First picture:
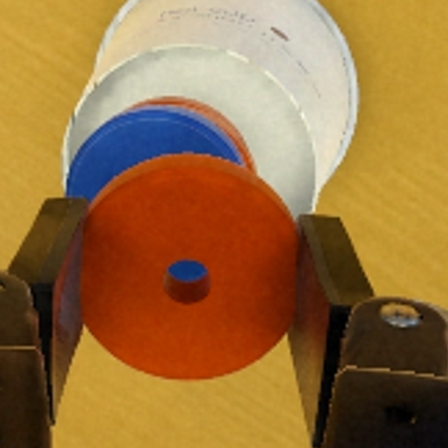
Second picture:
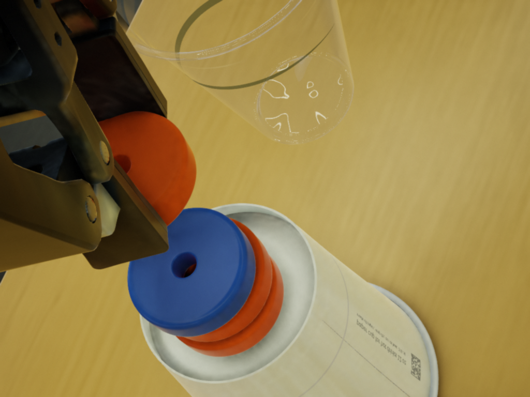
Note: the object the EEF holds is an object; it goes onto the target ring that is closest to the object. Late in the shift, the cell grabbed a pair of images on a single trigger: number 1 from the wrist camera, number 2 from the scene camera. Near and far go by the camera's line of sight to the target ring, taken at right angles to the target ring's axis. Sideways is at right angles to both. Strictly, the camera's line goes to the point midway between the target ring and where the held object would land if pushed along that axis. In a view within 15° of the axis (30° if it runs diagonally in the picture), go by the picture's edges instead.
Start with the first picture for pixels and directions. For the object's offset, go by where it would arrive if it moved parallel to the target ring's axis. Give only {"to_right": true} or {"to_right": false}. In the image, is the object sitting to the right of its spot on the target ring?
{"to_right": true}

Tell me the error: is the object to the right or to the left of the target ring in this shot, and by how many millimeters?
To the right, 9.4 millimeters

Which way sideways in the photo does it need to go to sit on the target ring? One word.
left

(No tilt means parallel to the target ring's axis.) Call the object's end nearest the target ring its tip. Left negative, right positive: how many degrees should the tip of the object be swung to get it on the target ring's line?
7°

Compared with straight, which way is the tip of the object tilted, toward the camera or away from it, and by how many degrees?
Toward the camera, 2°

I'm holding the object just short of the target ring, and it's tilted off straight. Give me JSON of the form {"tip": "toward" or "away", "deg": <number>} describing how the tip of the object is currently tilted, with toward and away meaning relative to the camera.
{"tip": "toward", "deg": 2}

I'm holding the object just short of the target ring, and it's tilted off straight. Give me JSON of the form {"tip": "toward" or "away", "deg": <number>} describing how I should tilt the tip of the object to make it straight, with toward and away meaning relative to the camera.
{"tip": "away", "deg": 2}
